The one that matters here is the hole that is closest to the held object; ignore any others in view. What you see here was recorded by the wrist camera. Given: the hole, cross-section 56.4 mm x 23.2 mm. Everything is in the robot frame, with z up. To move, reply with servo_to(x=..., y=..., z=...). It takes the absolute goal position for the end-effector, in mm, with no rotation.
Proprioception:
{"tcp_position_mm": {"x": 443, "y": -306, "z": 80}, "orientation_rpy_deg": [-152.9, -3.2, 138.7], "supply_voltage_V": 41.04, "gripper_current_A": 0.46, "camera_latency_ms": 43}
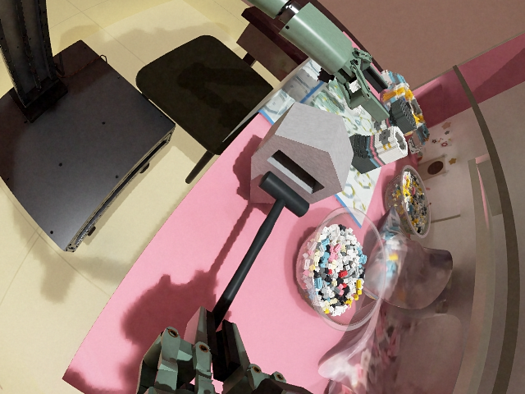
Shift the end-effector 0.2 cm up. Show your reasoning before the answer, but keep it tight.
Now at {"x": 443, "y": -306, "z": 80}
Move by {"x": 0, "y": 0, "z": 2}
x: 443 + 0 = 443
y: -306 + 0 = -306
z: 80 + 2 = 82
Answer: servo_to(x=443, y=-306, z=82)
